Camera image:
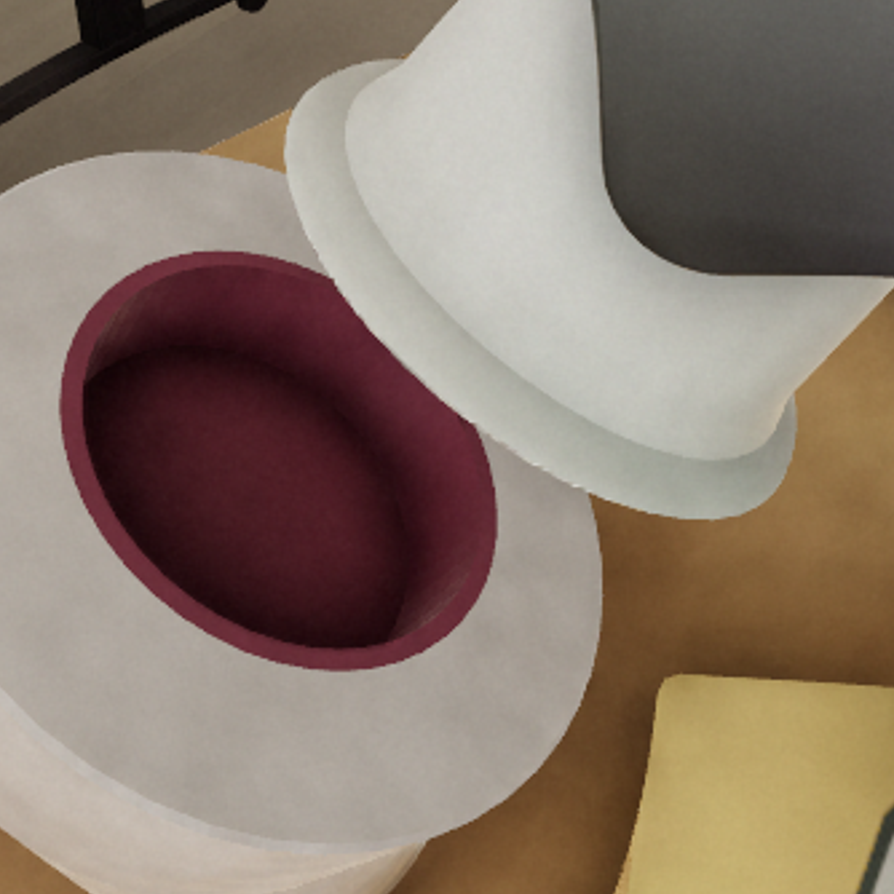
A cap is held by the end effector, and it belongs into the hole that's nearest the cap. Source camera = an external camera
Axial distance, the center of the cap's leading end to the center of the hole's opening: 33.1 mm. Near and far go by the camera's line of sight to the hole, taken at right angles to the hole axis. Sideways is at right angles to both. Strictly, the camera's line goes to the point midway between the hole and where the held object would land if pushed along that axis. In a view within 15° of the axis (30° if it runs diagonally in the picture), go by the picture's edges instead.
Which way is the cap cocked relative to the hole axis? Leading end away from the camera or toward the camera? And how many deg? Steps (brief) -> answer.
Leading end at (565,264)
10 mm back along its center line: (664,155)
If it were straight, that would be at (675,167)
The difference has a component of 0.8 px away from the camera
At about 5.54 px/mm, that's 0.8 / 5.54 = 0.1 mm
Its back end leans asin(0.1 / 10) = 1° that way, so its leading end points toward the camera
So: toward, 1 degree
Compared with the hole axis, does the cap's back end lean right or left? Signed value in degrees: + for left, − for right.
+5
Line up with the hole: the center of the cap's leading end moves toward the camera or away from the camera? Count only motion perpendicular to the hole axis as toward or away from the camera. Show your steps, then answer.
Leading end at (565,264), hole at (299,438)
Gap along the axis ≈ 33.1 mm
Pushed straight in, it lands at (315,504)
Its miss has a component of 37.5 px toward the camera
Scale that way ≈ 8.45 px/mm
Offset = 37.5 / 8.45 = 4.4 mm
So: away
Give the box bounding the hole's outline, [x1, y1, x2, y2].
[82, 266, 481, 647]
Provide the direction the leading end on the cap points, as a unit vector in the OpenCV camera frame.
[-0.54, 0.44, 0.71]
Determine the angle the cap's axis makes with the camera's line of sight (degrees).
63 degrees
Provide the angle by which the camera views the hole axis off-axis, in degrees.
44 degrees
